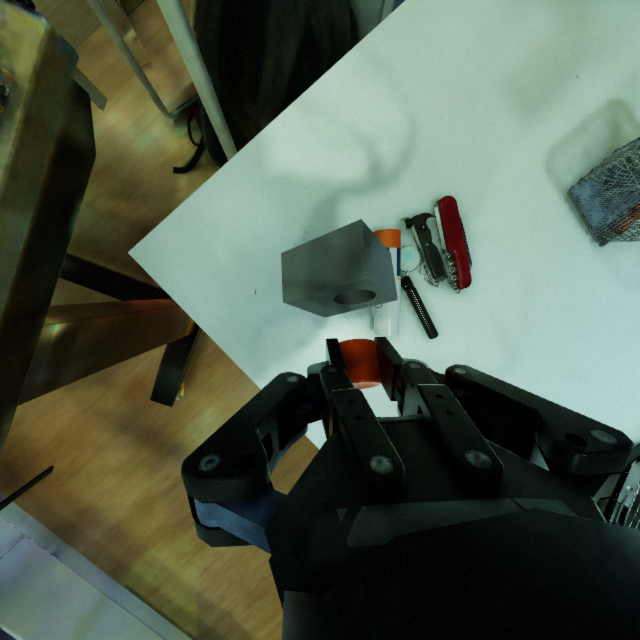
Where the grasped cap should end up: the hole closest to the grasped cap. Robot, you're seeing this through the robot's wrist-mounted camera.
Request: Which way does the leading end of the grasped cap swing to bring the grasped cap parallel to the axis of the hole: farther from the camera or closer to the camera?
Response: closer
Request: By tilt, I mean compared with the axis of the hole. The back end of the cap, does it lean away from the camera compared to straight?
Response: No
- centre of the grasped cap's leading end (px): [354, 345]
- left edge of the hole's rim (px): [333, 300]
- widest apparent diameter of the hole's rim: 43 px
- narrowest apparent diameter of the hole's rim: 14 px
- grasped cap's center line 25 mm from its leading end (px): [359, 385]
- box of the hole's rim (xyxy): [333, 289, 376, 304]
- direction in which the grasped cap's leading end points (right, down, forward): [-0.06, -0.92, 0.40]
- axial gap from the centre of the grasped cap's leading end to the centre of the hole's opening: 32.1 mm
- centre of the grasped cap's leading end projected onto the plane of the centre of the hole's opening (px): [349, 298]
